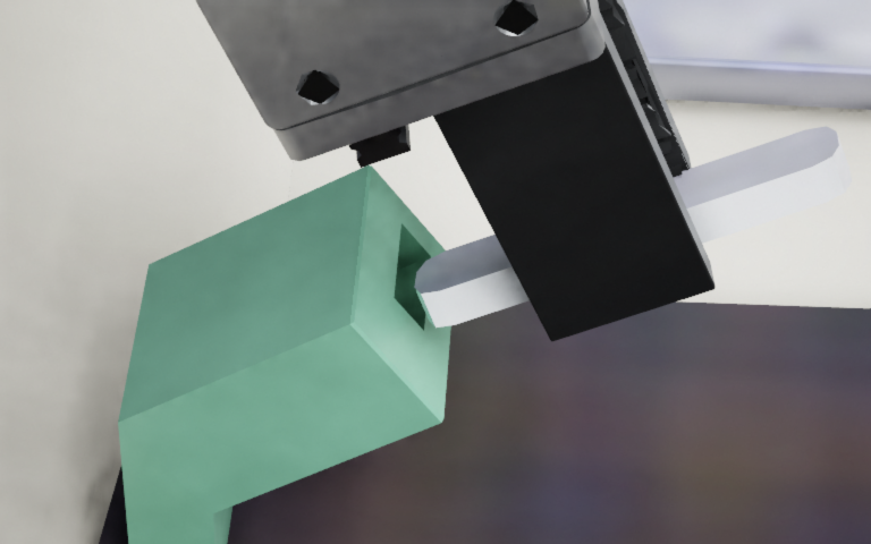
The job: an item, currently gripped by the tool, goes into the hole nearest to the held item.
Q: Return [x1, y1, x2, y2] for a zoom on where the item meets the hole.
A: [300, 170, 570, 440]
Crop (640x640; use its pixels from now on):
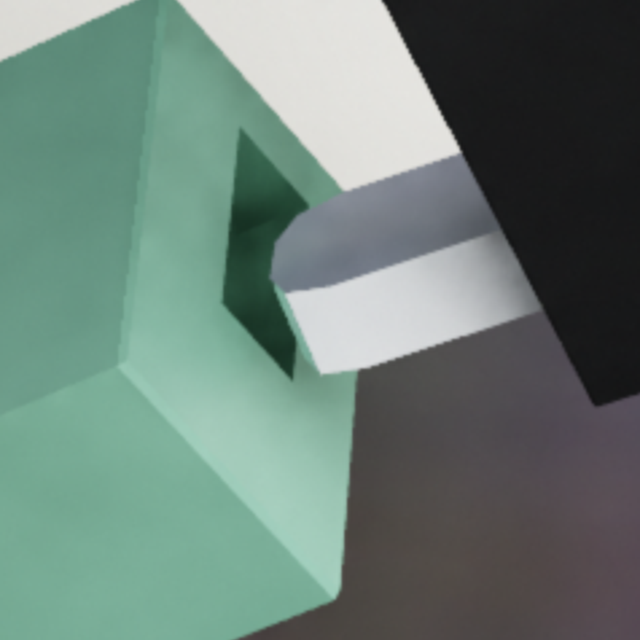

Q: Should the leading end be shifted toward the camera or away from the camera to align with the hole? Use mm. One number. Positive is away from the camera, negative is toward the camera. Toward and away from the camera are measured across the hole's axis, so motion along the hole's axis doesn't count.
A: 5.4

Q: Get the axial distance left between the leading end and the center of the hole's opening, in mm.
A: 2.8 mm

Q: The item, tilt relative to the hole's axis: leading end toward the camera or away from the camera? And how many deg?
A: toward, 13 deg

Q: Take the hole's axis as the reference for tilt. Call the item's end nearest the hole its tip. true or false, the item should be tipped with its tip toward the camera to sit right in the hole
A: false

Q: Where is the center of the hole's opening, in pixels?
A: (265, 252)

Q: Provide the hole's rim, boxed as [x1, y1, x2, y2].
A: [221, 125, 308, 381]

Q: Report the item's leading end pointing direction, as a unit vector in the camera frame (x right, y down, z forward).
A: [-0.93, 0.31, 0.21]

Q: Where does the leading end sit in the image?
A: (290, 300)

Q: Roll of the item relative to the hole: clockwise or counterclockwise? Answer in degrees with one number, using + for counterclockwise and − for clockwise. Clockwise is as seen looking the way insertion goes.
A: -17

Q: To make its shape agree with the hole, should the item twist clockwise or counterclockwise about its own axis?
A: counterclockwise

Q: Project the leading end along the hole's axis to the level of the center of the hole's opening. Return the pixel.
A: (257, 314)

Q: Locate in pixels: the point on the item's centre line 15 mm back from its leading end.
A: (484, 235)
